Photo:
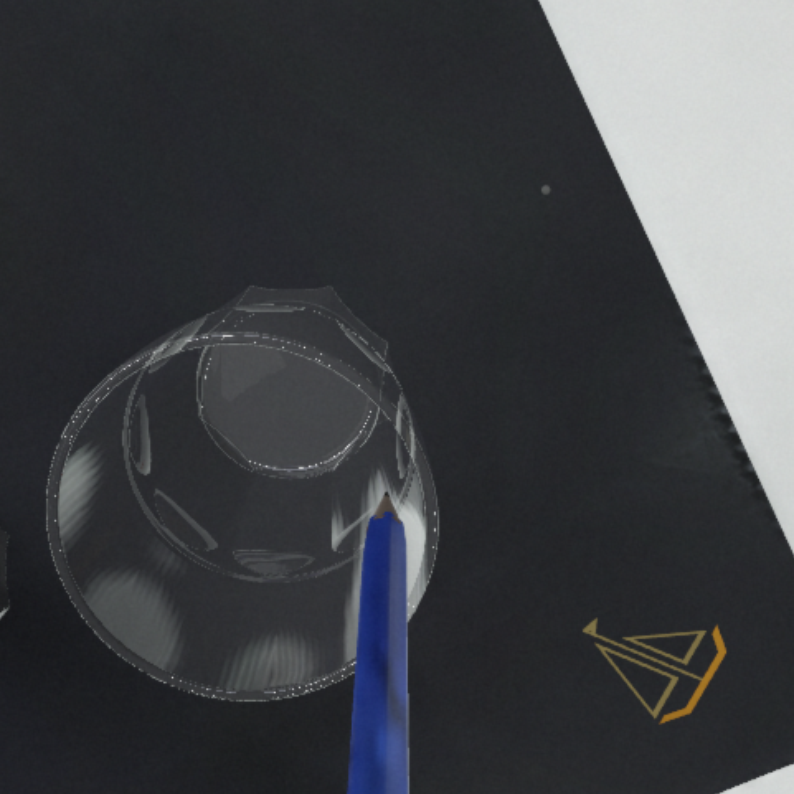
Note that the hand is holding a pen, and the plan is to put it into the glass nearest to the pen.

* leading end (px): (386, 492)
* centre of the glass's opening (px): (240, 526)
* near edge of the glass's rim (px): (272, 347)
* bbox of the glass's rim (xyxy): [57, 344, 426, 692]
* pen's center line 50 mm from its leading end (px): (382, 636)
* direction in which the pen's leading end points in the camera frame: [0.05, -0.39, 0.92]
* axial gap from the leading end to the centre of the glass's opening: 2.7 mm
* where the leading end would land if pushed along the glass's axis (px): (386, 487)
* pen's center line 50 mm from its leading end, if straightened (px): (383, 604)
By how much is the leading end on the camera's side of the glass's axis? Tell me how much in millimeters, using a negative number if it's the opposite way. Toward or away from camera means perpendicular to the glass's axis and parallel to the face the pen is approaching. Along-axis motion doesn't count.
13.8
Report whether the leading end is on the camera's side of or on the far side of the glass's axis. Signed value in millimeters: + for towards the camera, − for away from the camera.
13.8
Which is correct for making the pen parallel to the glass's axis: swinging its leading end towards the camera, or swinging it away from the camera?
away
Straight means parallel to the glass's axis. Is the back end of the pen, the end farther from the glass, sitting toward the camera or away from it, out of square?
Away from it
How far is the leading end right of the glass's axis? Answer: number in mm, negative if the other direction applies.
26.5
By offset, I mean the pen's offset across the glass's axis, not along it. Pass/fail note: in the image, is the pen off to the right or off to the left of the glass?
Off to the right
